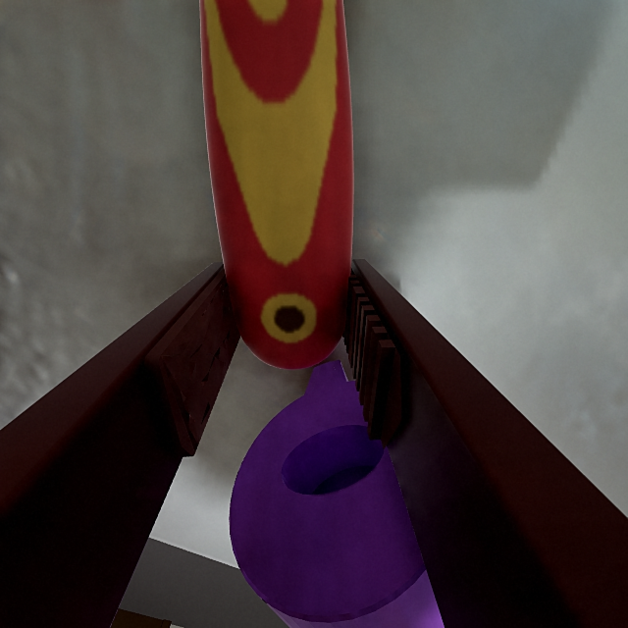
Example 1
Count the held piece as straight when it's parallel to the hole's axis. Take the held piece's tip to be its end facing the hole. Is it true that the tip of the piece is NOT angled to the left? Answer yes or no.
no
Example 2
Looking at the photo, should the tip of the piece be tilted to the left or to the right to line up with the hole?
To the right.
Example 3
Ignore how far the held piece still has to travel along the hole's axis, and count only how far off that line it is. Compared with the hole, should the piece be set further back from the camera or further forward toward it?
Further forward
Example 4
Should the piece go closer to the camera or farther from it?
Closer
